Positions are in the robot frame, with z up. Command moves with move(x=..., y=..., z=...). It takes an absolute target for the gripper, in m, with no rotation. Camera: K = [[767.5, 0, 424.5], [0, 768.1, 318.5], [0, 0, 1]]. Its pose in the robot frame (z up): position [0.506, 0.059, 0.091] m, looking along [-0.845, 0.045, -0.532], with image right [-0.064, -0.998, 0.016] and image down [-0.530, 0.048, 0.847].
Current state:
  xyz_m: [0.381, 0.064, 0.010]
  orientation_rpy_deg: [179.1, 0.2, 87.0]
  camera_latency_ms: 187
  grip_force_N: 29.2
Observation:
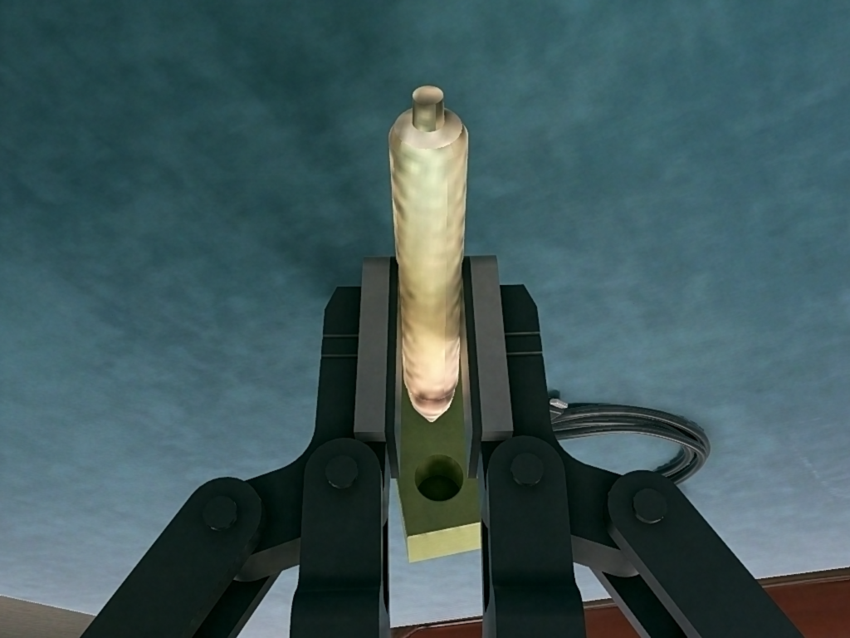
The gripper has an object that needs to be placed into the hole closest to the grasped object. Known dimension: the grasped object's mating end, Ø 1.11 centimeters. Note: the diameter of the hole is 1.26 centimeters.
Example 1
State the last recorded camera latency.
187 ms

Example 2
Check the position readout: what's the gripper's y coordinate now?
0.064

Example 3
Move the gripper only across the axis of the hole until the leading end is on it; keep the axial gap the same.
move(x=0.381, y=0.062, z=0.020)
